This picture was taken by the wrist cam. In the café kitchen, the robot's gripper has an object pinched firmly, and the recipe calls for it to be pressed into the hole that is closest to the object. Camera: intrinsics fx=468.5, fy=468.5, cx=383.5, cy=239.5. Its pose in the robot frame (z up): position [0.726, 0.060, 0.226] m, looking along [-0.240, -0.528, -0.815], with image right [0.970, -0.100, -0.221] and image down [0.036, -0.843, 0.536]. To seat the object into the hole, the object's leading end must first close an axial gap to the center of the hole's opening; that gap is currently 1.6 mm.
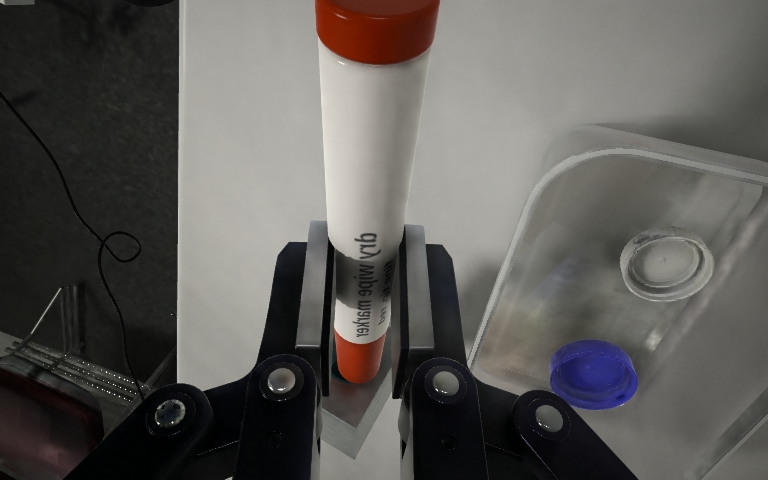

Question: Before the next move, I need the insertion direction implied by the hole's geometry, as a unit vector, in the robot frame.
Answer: [-0.23, -0.92, -0.31]

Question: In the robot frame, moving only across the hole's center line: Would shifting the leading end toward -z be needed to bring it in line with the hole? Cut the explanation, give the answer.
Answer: Yes

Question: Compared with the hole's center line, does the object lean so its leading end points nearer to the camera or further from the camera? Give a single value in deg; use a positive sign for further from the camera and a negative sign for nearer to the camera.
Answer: 0

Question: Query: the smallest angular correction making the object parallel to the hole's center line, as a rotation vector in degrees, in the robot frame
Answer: [0, 0, 0]

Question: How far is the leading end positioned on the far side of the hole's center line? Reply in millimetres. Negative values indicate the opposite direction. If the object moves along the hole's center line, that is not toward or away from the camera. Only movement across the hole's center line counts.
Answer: -3.3

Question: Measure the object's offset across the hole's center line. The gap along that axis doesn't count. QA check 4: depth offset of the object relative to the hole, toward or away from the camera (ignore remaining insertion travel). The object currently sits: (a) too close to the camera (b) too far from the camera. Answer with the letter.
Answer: a

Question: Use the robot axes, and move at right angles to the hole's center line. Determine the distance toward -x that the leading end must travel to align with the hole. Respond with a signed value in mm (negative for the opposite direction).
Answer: 3.3

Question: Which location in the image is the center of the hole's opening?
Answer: (351, 356)

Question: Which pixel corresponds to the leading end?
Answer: (358, 363)

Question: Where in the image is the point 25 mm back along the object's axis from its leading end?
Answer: (360, 333)

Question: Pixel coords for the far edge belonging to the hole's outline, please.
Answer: (352, 333)

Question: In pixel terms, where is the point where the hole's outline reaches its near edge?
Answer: (350, 381)

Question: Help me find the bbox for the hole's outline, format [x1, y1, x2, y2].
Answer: [326, 333, 376, 380]

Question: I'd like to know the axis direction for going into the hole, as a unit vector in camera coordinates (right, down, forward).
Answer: [-0.06, 0.61, 0.79]

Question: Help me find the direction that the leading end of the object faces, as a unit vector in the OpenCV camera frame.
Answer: [-0.06, 0.61, 0.79]

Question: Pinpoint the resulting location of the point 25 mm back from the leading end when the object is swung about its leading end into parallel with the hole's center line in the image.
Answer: (360, 333)

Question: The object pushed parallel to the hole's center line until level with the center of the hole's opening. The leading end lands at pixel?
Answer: (358, 365)
